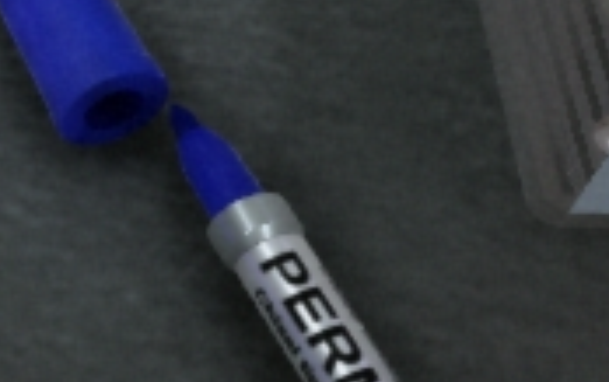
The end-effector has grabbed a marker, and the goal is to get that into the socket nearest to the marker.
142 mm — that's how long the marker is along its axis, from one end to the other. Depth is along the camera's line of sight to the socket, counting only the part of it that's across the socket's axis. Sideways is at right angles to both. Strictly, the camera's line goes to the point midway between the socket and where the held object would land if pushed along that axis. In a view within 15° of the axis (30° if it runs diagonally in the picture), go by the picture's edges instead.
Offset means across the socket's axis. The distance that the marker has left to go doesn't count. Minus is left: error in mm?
8.3 mm

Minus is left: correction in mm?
-8.3 mm

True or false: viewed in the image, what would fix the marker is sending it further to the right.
False

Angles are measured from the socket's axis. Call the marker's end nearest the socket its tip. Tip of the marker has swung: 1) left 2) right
1
